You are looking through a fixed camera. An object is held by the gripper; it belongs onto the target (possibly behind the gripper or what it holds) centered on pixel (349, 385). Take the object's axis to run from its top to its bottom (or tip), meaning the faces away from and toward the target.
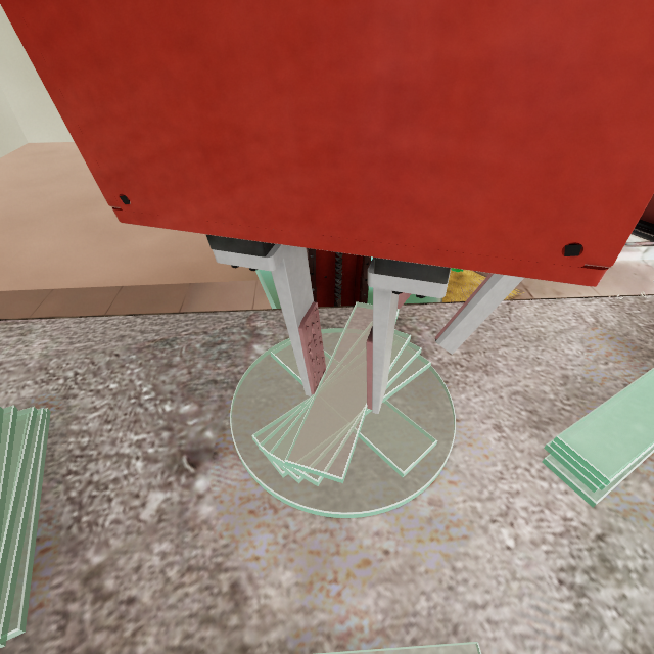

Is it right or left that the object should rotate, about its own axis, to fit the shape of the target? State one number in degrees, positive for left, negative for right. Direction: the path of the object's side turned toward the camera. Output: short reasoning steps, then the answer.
Across its bottom, its midline runs from [327, 371] to [376, 382]
Matched to the target, that would run from [329, 368] to [374, 386]
So it's rolled about 11° right
So: 11
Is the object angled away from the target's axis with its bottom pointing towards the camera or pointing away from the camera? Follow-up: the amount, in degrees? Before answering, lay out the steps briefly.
If it were straight, the object would be seen about 41° from end-on
It's seen about 38° from end-on
Its top leans 41 - 38 = 3° towards the camera, so its bottom points away from the camera
So: 3° away
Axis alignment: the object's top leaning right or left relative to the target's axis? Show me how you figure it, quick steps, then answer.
Bottom at [351, 377]
10 mm back along its center line: [350, 366]
If it were straight, that would be at [351, 365]
The difference has a component of 1.3 px left
At about 1.78 px/mm, that's 1.3 / 1.78 = 0.7 mm
Its top leans asin(0.7 / 10) = 4° that way, so its bottom points right
So: left
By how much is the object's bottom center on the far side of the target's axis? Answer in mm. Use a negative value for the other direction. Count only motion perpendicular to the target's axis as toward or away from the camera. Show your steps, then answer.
Bottom at [351, 377], target at [349, 385]
Gap along the axis ≈ 7.3 mm
Pushed straight on, it lands at [350, 385]
Its miss has a component of 0.1 px towards the camera
Scale that way ≈ 1.3 px/mm
Offset = 0.1 / 1.3 = 0.1 mm
So: -0.1
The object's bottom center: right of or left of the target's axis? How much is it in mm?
0.5 mm right
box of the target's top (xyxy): [267, 320, 411, 482]
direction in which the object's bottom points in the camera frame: [0.08, 0.72, 0.69]
